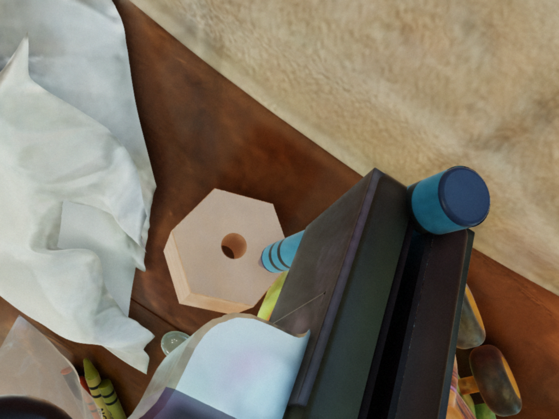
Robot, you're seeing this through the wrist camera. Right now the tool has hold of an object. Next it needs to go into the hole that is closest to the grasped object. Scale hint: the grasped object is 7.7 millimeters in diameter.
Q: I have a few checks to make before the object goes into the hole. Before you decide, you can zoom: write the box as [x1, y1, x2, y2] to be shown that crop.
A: [170, 210, 330, 370]
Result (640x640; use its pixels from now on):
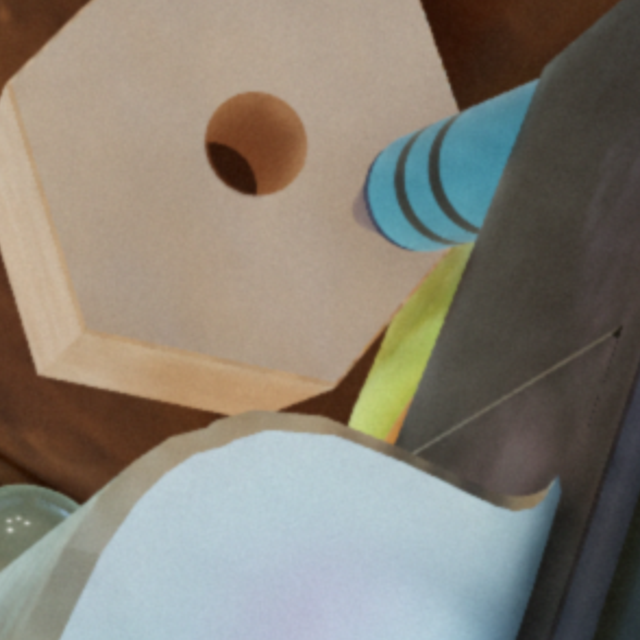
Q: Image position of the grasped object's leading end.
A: (368, 210)
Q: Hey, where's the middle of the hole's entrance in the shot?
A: (256, 143)
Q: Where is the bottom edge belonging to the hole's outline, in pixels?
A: (255, 195)
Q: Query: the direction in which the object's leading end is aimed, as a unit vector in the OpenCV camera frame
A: [-0.32, 0.20, 0.93]
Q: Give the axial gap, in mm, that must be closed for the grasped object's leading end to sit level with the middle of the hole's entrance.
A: 27.6 mm
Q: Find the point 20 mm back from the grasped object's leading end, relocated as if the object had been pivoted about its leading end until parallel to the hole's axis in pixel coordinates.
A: (454, 152)
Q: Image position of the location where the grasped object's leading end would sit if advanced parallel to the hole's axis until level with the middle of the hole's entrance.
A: (282, 268)
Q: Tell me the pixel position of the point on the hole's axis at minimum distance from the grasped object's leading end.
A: (336, 62)
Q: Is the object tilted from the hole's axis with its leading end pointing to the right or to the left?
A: Left
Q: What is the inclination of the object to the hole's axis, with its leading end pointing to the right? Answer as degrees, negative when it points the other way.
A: -2
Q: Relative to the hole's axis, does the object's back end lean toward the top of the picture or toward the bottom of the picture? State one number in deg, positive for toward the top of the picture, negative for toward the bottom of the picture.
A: -5
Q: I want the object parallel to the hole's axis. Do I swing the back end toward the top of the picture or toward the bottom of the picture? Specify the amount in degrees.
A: Up, 5 deg
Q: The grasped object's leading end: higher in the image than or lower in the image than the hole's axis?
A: Lower
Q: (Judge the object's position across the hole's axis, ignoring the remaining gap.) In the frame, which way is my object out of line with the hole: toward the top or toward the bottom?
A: bottom
